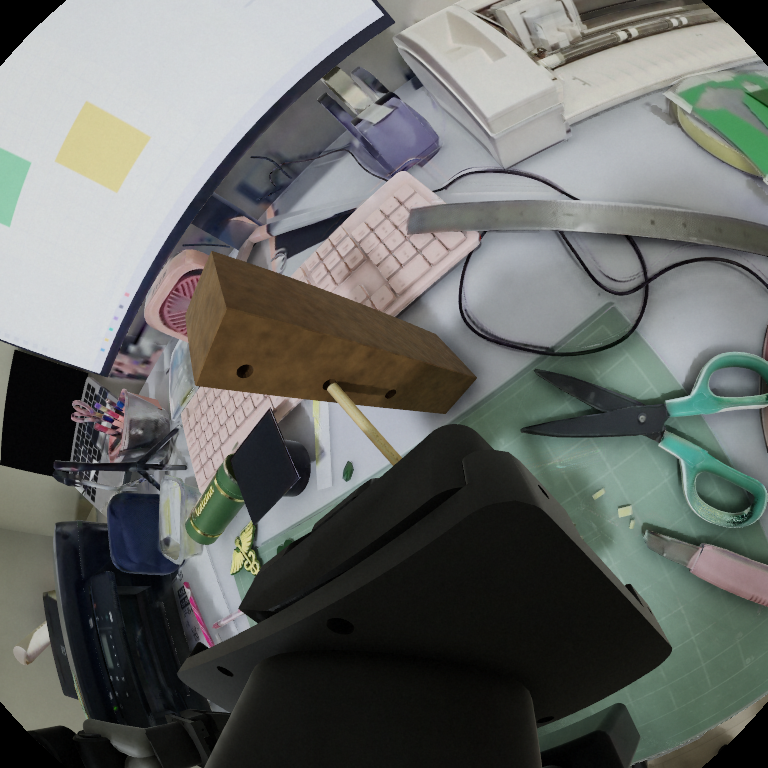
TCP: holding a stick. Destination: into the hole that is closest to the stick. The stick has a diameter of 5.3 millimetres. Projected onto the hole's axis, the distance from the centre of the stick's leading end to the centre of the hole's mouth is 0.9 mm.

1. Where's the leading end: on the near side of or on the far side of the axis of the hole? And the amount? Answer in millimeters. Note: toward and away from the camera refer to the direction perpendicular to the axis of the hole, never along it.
0.0 mm

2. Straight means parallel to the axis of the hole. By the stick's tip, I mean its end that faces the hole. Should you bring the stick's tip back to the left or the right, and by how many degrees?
The right, 9.9°

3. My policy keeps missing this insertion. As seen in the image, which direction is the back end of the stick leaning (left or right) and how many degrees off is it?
Right, 9.9 degrees

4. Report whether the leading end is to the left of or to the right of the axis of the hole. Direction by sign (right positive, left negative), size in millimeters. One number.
0.3

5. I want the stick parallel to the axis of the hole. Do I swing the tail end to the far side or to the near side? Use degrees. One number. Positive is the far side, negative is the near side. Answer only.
-22.4

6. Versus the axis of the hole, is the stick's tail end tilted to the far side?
Yes
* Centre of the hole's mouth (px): (329, 384)
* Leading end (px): (330, 385)
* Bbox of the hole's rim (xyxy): [322, 379, 336, 390]
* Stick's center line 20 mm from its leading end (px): (359, 418)
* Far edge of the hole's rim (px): (332, 388)
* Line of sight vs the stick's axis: 74.2°
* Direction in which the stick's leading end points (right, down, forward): [-0.66, -0.73, 0.18]
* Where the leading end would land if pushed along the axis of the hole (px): (330, 384)
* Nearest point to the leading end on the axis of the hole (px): (330, 386)
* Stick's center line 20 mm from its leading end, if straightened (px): (349, 417)
